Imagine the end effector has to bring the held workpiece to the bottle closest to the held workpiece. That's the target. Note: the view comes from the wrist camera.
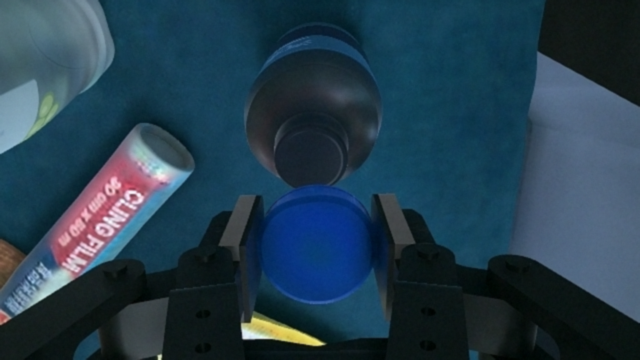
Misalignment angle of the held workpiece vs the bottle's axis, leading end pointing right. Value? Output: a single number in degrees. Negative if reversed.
0
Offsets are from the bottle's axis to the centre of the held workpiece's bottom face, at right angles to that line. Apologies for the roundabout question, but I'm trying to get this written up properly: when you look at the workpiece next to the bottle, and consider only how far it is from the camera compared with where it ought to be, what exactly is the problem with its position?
It's too far from the camera
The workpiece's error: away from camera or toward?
Away from the camera.
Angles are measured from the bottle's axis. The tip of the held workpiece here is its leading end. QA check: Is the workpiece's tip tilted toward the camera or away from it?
The tip is tilted 17° away from the camera.
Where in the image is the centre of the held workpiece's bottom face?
(317, 235)
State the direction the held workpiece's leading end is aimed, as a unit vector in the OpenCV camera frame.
[-0.02, -0.16, 0.99]
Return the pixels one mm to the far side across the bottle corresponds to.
2.5
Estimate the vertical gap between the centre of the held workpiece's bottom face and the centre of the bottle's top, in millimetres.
38.1
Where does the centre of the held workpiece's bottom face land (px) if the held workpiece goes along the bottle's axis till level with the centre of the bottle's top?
(316, 180)
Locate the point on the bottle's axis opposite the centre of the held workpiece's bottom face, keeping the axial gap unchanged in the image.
(310, 213)
